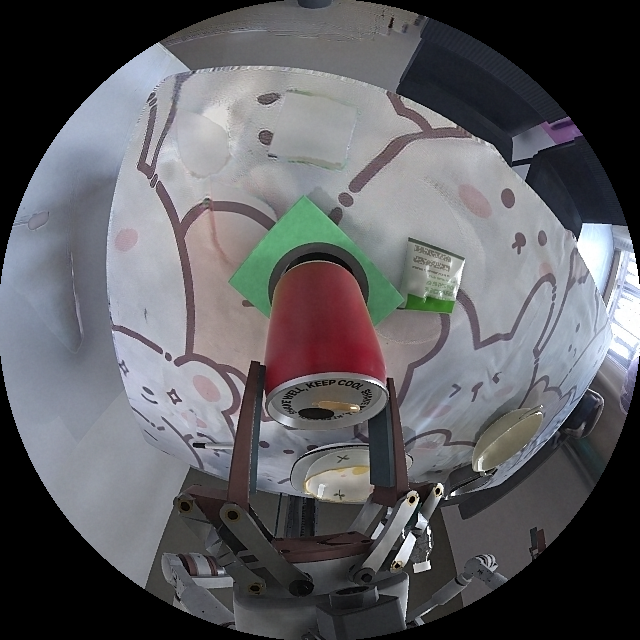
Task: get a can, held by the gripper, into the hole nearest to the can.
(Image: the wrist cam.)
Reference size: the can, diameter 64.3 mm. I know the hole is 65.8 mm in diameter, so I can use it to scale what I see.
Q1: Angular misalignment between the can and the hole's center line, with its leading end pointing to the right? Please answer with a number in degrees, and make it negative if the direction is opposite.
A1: -7
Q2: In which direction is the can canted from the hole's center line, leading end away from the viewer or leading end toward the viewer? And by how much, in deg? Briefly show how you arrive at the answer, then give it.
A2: Leading end at (316, 297)
50 mm back along its center line: (321, 349)
If it were straight, that would be at (313, 326)
The difference has a component of 24.3 px away from the viewer
At about 1.58 px/mm, that's 24.3 / 1.58 = 15.4 mm
Its tail end leans asin(15.4 / 50) = 18° that way, so its leading end points toward the viewer
Answer: toward, 18°
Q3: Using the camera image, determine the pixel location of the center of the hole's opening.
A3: (318, 293)
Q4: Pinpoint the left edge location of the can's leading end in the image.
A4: (275, 296)
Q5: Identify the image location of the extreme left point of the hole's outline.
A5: (277, 289)
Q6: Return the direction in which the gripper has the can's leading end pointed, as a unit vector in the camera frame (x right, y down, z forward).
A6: [-0.07, -0.67, 0.74]
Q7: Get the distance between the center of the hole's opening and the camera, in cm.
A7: 17.7 cm
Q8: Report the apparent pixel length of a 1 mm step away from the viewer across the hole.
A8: 1.2
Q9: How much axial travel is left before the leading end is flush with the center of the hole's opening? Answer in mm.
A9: Can't tell exactly at this size: roughly 0 to 15 mm. A closer look would settle it.
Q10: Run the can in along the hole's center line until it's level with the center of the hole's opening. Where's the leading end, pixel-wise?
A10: (317, 293)
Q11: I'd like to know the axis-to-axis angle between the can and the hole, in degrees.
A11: 19°
